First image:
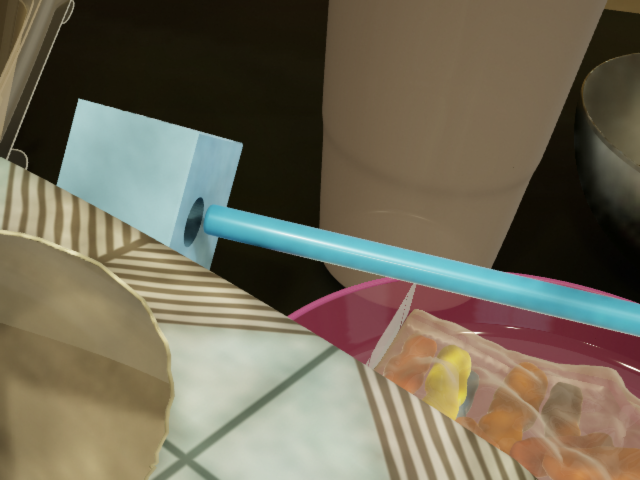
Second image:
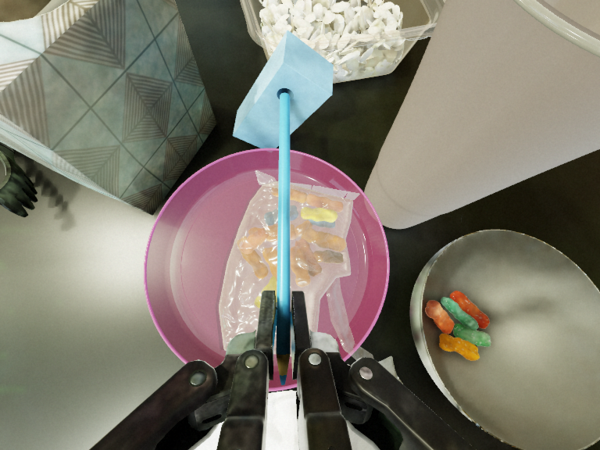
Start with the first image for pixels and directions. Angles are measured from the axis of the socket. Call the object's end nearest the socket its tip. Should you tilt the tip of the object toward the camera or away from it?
away
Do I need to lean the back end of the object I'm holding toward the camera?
Yes.
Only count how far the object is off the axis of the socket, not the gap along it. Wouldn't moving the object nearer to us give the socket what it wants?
No
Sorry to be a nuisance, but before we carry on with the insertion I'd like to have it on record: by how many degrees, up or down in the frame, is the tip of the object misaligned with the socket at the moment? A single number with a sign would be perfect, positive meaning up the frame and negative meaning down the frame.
-3°
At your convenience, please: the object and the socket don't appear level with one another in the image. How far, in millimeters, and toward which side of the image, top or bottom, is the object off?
Toward the top, 2 mm
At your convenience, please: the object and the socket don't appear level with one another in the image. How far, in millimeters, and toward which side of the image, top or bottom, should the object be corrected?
Toward the bottom, 2 mm
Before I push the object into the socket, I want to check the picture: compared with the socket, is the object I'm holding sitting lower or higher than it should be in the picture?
higher
